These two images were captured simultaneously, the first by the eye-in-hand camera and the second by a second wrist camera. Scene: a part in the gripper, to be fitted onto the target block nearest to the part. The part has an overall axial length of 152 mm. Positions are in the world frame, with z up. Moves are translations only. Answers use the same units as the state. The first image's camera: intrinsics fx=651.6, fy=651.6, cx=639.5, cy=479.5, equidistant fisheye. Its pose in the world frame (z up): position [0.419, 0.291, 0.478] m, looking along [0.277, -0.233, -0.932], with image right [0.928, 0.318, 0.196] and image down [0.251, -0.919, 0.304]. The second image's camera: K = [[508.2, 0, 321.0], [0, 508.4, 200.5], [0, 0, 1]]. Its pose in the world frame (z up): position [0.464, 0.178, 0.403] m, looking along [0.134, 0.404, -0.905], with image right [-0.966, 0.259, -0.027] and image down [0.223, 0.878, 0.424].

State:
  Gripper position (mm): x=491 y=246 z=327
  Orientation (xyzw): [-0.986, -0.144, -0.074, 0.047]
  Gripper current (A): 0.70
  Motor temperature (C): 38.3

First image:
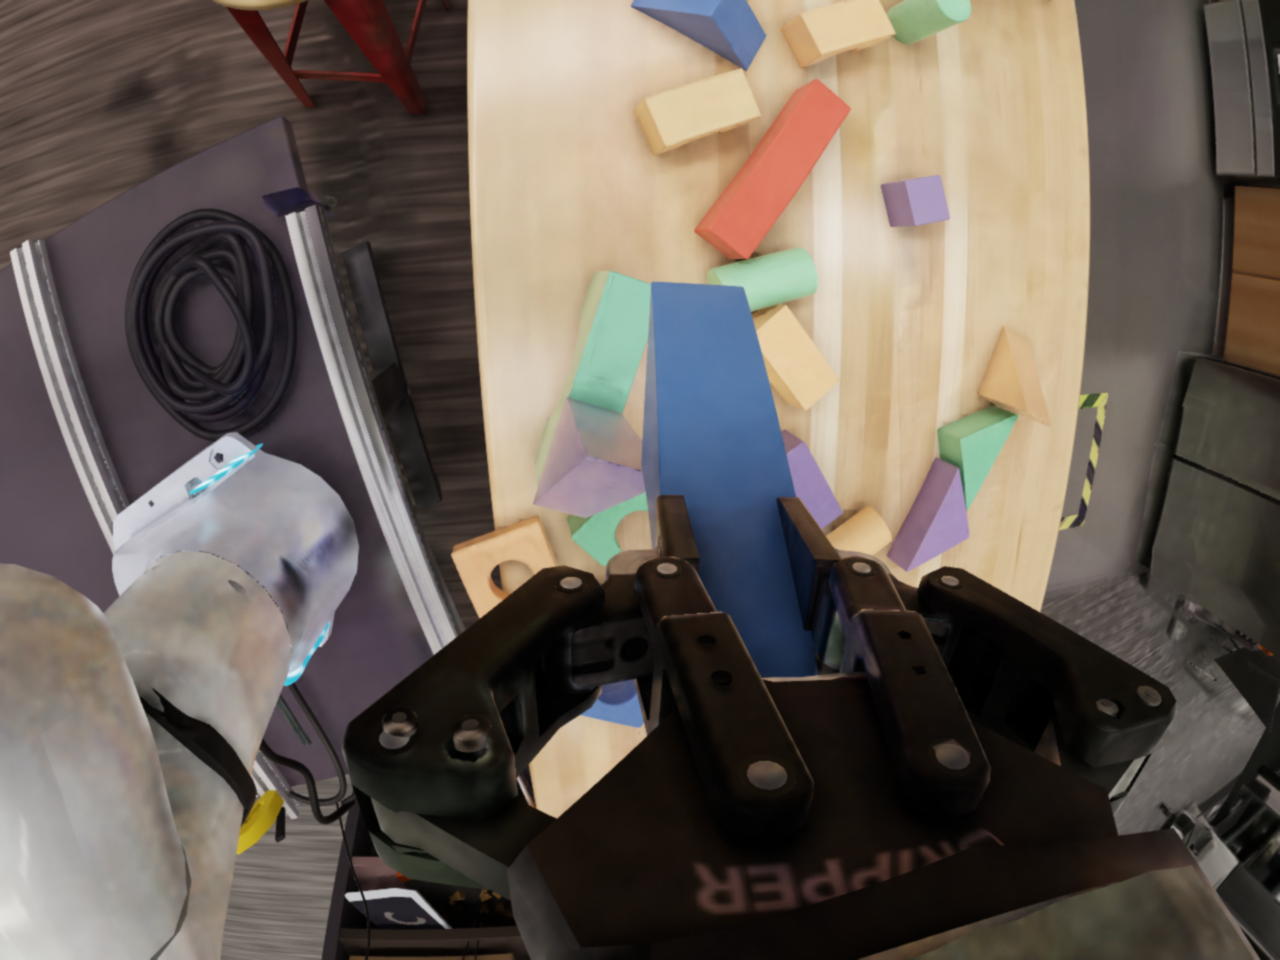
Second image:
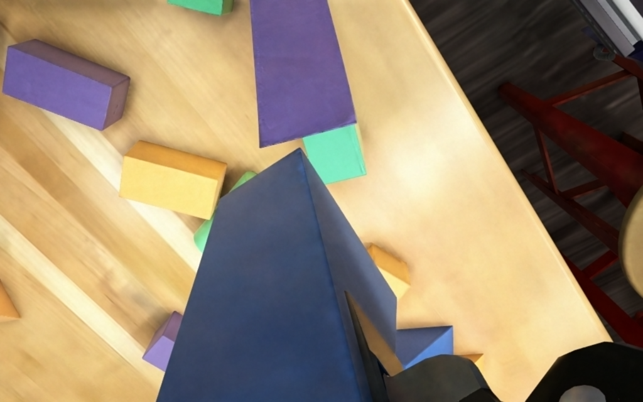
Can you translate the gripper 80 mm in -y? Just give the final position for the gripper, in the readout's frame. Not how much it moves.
x=491 y=166 z=327

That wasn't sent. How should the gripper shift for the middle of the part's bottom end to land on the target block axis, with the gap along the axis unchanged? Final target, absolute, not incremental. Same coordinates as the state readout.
x=487 y=242 z=327
